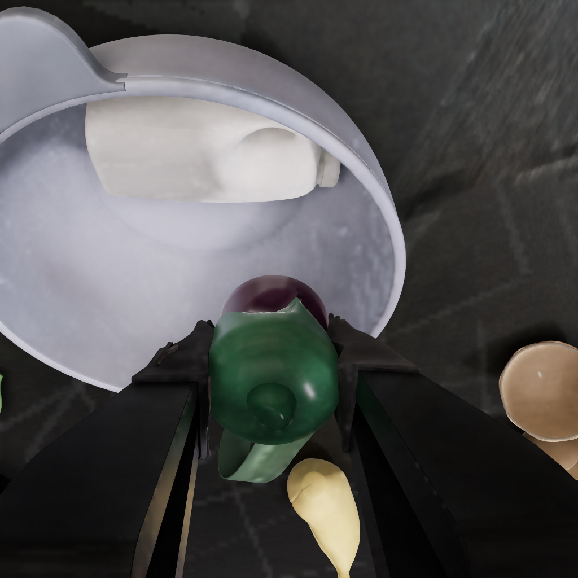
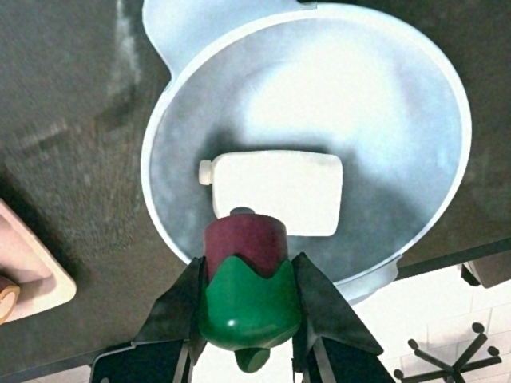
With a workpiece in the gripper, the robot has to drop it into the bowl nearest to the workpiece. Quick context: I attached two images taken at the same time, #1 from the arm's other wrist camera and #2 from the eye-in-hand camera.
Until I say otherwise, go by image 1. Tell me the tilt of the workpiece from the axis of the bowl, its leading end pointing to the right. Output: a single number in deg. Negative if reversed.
+3

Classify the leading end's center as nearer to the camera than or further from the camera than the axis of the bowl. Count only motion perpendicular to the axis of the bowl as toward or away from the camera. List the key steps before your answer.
Image 1: leading end at [273, 323], bowl at [184, 285]
Image 2: leading end at [245, 231], bowl at [308, 191]
Let g be the gap along the axis, d the offset away from image 1's camera, and s the offset to the right in image 1
s ≈ 24.0 mm
In image 1 it looks 6.7 mm out along the axis: 0.74 g + 0.67 d - 0.06 s = 6.7
In image 2 it looks 5.0 mm out along the axis: 0.6 g - 0.69 d - 0.39 s = 5.0
Solving: g = 16.7 mm, d = -6.3 mm
Answer: nearer

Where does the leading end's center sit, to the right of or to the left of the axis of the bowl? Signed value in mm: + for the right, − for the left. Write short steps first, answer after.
Leading end at [273, 323], bowl at [184, 285]
Gap along the axis ≈ 16.8 mm
Pushed straight in, it lands at [273, 275]
Its miss has a component of 88.7 px to the right
Scale that way ≈ 3.69 px/mm
Offset = 88.7 / 3.69 = 24.0 mm
Answer: +24.0

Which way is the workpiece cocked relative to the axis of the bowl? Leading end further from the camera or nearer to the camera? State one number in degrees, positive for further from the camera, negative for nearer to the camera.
+23
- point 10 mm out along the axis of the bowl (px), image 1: [180, 313]
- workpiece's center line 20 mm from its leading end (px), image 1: [273, 364]
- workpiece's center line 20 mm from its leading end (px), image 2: [248, 292]
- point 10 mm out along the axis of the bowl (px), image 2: [314, 207]
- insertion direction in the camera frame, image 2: [-0.08, -0.57, 0.82]
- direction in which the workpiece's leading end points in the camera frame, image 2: [-0.07, -0.85, 0.53]
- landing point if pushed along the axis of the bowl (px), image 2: [242, 201]
